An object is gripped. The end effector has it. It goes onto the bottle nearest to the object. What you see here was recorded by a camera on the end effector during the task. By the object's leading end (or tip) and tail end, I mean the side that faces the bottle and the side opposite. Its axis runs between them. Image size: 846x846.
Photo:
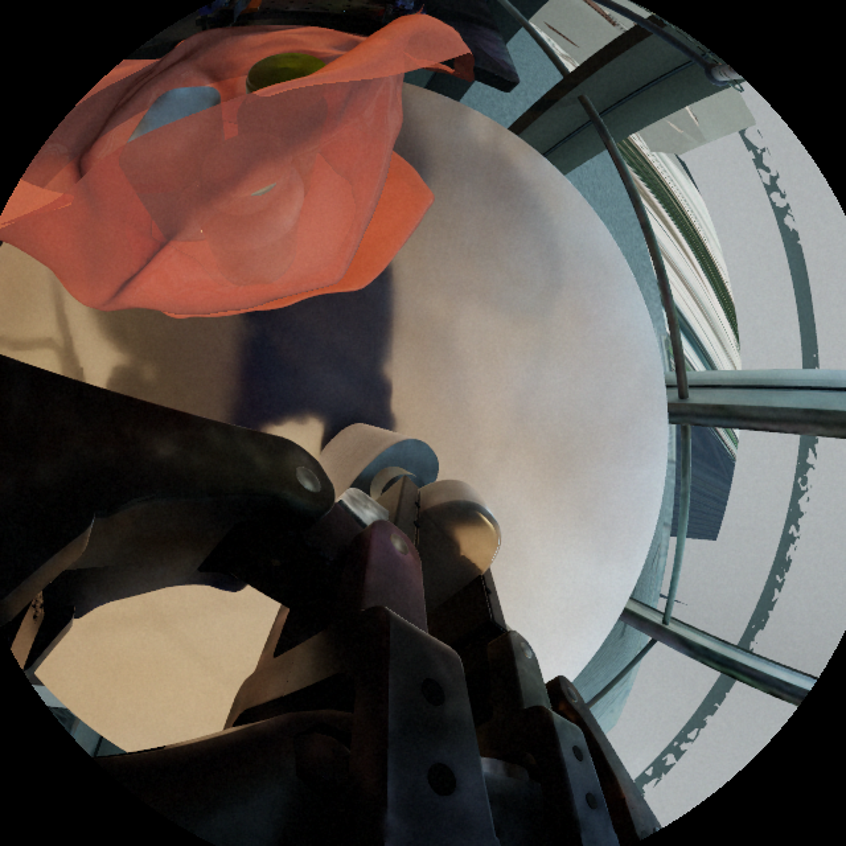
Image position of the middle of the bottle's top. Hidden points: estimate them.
x=404, y=498
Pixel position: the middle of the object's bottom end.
x=423, y=536
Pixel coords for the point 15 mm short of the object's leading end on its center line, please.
x=424, y=559
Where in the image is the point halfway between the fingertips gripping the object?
x=423, y=538
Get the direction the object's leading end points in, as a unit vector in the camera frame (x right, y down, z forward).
[-0.03, -0.09, 1.00]
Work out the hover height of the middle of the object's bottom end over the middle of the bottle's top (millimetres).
13.8
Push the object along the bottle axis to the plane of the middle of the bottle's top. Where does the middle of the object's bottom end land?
x=407, y=522
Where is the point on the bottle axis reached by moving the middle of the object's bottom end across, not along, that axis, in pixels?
x=420, y=510
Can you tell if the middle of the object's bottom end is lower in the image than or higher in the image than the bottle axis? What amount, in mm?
9.1 mm lower
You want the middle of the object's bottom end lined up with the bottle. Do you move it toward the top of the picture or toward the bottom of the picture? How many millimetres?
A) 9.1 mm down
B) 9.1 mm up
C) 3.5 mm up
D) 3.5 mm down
B
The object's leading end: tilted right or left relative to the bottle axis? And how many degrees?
22.0 degrees right
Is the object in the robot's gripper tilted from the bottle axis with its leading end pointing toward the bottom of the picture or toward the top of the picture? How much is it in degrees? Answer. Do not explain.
1.2 degrees up
